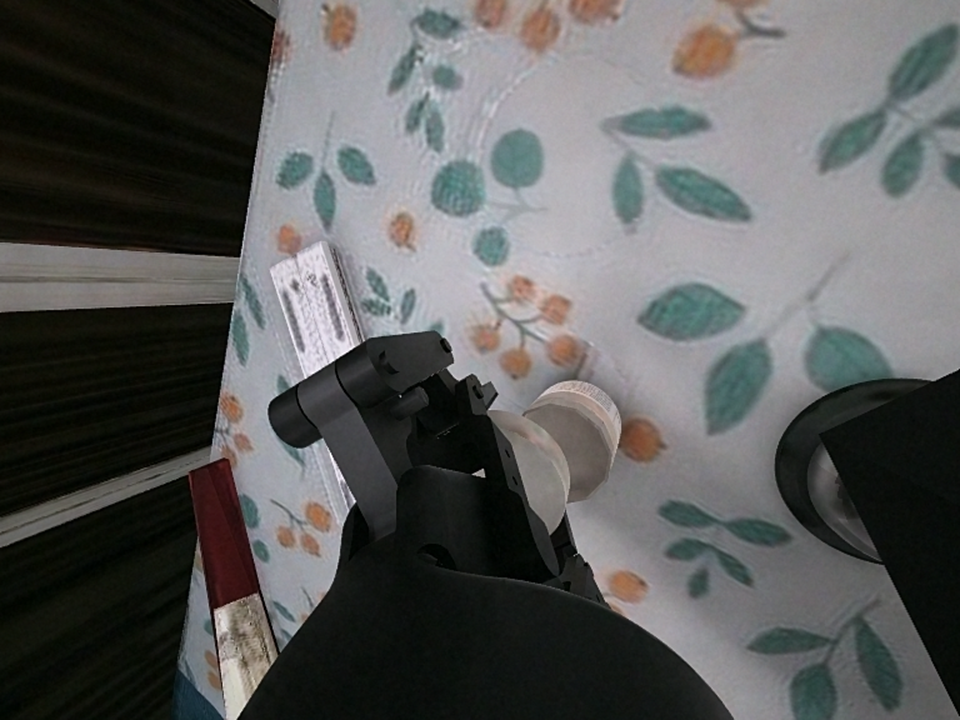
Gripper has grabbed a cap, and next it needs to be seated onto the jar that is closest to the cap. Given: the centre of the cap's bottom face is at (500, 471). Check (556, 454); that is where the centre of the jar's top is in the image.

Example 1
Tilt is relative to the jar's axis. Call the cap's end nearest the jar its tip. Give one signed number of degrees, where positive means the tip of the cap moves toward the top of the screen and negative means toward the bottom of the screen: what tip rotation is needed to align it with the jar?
-8
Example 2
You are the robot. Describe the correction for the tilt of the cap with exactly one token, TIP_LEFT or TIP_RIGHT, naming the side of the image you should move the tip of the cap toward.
TIP_RIGHT
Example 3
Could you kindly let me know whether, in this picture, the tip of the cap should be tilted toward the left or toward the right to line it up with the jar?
The tip should be tilted toward the right.
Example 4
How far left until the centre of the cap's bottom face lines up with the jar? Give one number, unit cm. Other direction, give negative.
-1.6
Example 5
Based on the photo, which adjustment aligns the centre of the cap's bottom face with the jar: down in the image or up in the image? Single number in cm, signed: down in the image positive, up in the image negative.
+0.3
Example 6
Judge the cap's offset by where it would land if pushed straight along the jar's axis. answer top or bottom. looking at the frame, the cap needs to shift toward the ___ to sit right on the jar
bottom
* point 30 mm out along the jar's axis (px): (539, 483)
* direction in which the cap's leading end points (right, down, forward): [0.30, -0.32, 0.90]
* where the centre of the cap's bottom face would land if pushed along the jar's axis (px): (524, 443)
